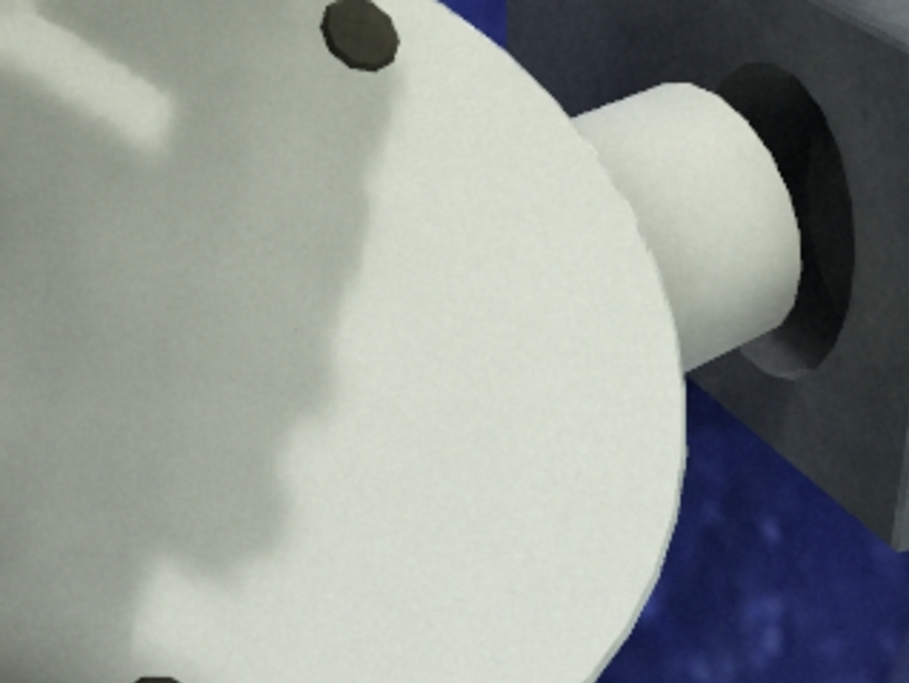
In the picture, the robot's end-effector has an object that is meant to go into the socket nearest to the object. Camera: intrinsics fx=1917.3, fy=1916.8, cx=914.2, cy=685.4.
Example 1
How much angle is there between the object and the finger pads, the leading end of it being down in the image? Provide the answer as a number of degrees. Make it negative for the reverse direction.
-43.9
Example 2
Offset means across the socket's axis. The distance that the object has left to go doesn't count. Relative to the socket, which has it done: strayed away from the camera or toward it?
away
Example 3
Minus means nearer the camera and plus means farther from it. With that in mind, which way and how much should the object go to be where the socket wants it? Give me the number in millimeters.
-1.0 mm
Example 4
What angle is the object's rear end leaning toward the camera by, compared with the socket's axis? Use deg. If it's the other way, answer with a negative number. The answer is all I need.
5.5
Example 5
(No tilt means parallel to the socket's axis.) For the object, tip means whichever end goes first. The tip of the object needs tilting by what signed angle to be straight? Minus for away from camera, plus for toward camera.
+5.5°
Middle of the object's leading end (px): (717, 210)
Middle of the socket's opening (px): (769, 223)
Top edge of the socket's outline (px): (750, 61)
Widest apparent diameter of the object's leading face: 267 px
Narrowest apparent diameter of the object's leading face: 142 px
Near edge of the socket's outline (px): (853, 215)
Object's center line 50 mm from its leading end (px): (249, 414)
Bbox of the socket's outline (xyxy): [692, 61, 855, 378]
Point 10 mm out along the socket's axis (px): (678, 233)
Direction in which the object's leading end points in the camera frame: [0.71, -0.47, 0.53]
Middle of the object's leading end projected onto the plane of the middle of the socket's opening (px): (762, 205)
